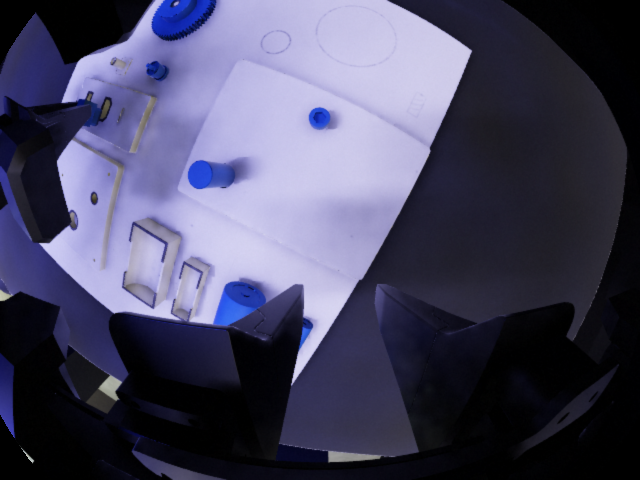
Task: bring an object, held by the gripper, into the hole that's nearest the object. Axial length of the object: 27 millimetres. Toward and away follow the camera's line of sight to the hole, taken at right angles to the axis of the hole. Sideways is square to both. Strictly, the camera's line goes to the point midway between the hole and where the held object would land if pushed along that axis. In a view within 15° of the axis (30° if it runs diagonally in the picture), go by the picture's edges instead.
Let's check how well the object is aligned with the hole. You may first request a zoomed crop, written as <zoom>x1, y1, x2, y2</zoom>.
<zoom>60, 80, 160, 180</zoom>
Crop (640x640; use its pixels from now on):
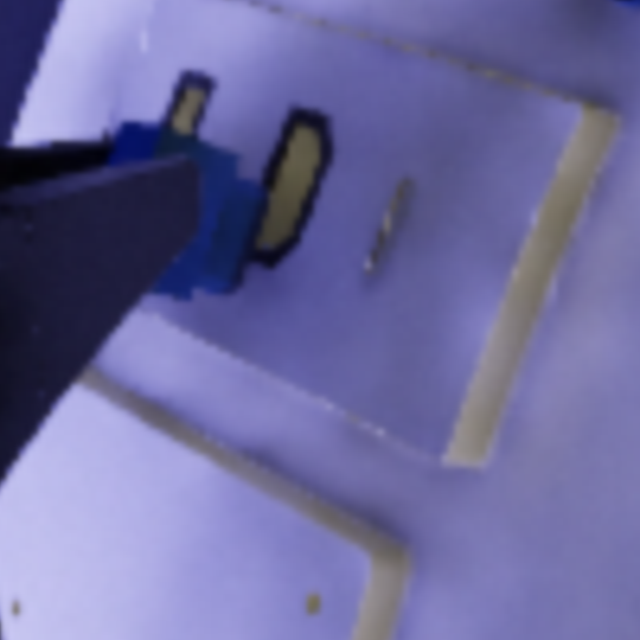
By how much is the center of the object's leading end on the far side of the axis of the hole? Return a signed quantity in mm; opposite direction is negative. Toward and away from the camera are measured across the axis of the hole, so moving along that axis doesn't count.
+0.9
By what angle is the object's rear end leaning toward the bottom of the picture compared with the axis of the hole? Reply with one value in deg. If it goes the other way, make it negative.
-5.5
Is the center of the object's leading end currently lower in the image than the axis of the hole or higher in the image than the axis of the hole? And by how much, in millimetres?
8.7 mm lower
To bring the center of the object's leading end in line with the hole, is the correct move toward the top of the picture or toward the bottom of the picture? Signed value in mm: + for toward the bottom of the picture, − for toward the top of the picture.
-8.7
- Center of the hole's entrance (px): (288, 189)
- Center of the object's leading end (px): (241, 241)
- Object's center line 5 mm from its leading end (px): (218, 233)
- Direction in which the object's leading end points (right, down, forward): [-0.03, -0.14, 0.99]
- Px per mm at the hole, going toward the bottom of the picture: 7.0
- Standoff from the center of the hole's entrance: 5.4 mm
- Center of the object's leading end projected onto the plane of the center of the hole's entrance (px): (266, 246)
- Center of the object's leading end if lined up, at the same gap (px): (262, 183)
